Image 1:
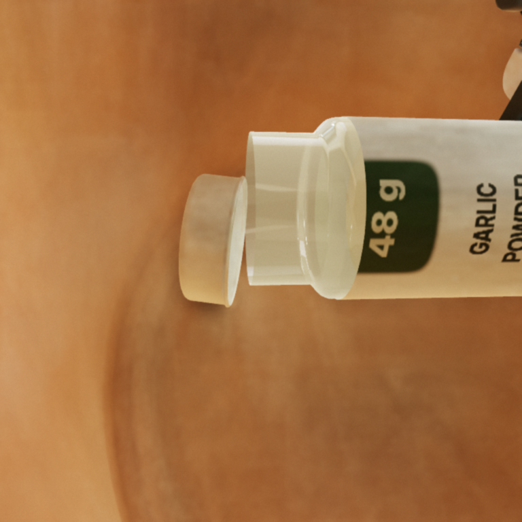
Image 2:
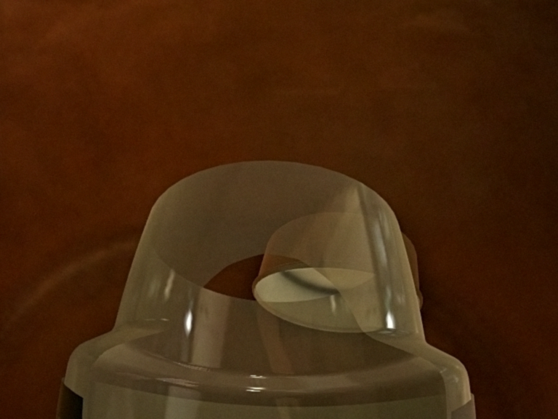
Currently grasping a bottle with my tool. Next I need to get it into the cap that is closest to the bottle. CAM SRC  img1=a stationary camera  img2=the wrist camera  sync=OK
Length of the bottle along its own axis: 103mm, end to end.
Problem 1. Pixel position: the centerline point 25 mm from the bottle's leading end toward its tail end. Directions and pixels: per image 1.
[351, 210]

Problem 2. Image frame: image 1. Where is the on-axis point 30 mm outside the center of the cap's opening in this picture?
[334, 254]

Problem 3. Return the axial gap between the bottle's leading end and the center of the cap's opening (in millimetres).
4.8

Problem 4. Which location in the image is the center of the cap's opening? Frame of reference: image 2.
[335, 307]

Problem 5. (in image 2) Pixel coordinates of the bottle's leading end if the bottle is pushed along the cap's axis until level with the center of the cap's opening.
[279, 232]

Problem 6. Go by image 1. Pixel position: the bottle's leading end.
[249, 210]

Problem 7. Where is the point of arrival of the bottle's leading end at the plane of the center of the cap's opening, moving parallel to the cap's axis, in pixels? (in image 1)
[229, 207]

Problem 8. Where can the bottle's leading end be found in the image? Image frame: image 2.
[272, 258]

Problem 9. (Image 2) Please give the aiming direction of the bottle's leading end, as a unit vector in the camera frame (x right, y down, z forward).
[0.02, -0.77, 0.64]

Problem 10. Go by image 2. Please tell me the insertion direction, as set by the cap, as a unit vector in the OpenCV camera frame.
[0.21, -0.74, 0.64]

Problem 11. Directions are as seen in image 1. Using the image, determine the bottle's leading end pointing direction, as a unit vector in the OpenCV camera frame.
[-1.00, 0.01, -0.10]

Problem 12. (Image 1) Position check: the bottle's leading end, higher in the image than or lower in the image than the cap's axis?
higher

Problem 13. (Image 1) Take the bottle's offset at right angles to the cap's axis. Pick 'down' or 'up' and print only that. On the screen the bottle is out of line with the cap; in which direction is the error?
up

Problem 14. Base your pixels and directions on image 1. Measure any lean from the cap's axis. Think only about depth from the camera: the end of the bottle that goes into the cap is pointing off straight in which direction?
Toward the camera

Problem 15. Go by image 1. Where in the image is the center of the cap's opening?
[237, 242]

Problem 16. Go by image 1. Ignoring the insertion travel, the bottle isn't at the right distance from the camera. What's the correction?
Move it farther from the camera.

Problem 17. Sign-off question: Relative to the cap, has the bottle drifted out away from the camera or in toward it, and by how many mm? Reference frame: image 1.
In toward the camera, 28.5 mm

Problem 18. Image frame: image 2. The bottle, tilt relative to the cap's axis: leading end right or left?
left

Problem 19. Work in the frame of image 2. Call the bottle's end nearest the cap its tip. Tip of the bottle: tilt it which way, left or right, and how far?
11° to the right
